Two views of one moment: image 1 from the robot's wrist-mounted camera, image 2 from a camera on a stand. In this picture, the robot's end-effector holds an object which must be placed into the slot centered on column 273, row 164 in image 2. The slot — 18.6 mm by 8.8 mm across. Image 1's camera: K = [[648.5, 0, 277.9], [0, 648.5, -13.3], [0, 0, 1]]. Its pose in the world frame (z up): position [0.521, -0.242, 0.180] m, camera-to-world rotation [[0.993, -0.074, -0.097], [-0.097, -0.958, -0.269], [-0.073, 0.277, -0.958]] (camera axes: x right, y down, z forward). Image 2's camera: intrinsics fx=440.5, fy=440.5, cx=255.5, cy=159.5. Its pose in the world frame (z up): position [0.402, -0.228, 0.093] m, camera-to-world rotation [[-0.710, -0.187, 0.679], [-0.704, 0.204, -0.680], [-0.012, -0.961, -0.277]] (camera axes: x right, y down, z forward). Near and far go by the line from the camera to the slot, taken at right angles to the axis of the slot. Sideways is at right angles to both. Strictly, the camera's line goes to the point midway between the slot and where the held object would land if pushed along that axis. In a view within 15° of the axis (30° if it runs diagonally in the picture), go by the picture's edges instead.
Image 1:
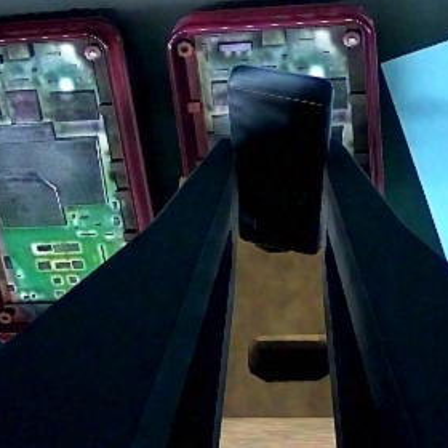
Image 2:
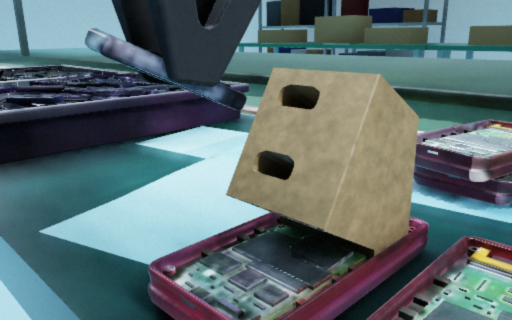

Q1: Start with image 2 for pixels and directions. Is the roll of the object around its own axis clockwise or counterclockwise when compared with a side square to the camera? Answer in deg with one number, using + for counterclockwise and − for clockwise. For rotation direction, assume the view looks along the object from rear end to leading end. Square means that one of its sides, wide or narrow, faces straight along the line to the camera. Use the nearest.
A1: -1
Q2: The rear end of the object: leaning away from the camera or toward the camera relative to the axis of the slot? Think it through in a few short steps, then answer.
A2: If it were straight, the object would be seen about 50° from end-on
It's seen about 55° from end-on
Its rear end leans 55 - 50 = 5° away from the camera, so its leading end points toward the camera
Answer: away
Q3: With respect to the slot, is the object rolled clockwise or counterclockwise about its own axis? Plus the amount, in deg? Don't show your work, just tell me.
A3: clockwise, 12°
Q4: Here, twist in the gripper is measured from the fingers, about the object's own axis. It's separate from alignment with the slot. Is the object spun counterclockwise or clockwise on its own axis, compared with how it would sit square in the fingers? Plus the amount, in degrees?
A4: clockwise, 13°
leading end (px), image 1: x=280, y=238
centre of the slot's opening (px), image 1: x=291, y=233
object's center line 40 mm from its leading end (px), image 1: x=279, y=106
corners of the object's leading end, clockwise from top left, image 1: x=244, y=217, x=323, y=234, x=318, y=260, x=236, y=242
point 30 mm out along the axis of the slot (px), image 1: x=276, y=172
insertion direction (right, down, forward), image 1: [0.12, 0.69, 0.72]
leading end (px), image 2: x=233, y=98
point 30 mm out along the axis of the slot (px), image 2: x=216, y=135
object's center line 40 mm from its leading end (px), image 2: x=115, y=48
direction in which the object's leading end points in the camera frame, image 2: [0.72, 0.23, 0.65]
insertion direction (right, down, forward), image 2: [0.61, 0.31, 0.73]
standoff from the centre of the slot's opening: 28.3 mm
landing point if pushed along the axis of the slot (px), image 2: x=283, y=130
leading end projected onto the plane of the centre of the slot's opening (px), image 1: x=295, y=290
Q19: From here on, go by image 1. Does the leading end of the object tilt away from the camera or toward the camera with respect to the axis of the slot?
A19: toward
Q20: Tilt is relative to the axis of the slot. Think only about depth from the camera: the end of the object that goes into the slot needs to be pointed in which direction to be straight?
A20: Away from the camera
